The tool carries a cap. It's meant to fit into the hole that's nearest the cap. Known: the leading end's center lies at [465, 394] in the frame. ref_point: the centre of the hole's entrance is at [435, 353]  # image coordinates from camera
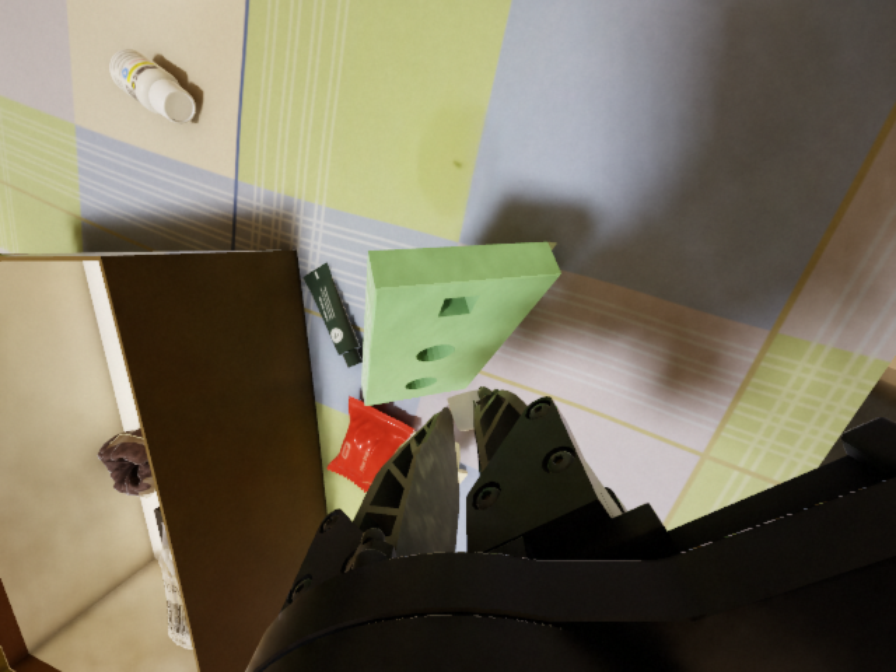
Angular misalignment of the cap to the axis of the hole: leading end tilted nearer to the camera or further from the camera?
Nearer
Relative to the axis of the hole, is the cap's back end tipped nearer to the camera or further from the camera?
Further
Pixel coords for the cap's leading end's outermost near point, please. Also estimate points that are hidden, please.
[465, 392]
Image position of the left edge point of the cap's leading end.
[446, 399]
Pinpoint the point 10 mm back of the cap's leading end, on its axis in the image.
[471, 418]
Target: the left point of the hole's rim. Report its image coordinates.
[416, 358]
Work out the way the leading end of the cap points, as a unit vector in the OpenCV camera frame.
[-0.24, -0.93, 0.26]
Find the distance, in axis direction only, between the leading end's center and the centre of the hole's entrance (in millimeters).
21.4 mm
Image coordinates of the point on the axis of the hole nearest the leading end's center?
[447, 400]
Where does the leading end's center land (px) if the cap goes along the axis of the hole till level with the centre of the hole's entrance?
[452, 347]
